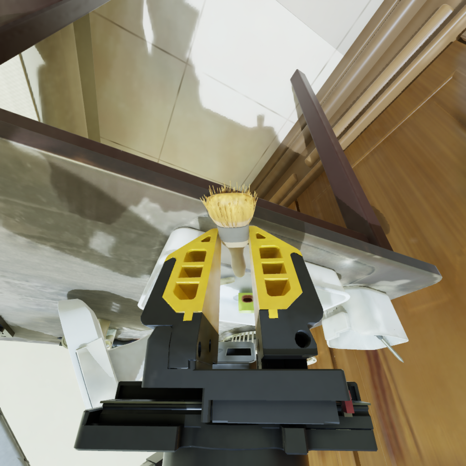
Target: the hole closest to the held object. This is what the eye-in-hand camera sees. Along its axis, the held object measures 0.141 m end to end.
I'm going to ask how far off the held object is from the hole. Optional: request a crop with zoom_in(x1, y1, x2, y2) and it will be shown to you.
zoom_in(180, 240, 280, 340)
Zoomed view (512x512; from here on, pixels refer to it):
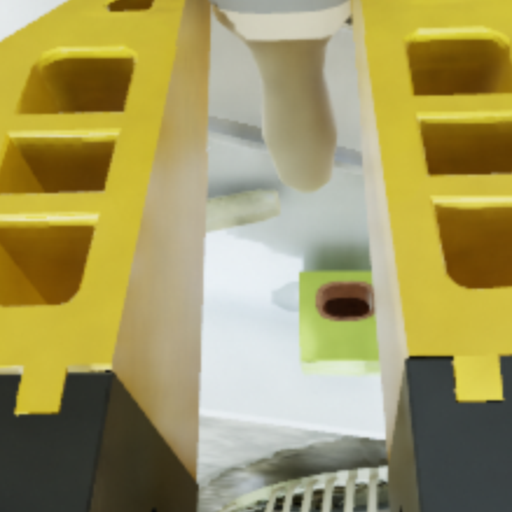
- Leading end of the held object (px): [307, 182]
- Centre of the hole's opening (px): [346, 300]
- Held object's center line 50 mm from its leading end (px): [295, 97]
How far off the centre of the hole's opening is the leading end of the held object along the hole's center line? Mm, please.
Unclear when looking along the axis: about 103 to 140 mm. A side view would settle it.
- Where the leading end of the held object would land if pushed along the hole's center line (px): [317, 292]
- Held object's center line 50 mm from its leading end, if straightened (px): [299, 101]
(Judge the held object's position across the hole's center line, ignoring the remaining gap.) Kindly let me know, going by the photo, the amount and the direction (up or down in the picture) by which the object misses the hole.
Up, 3 mm
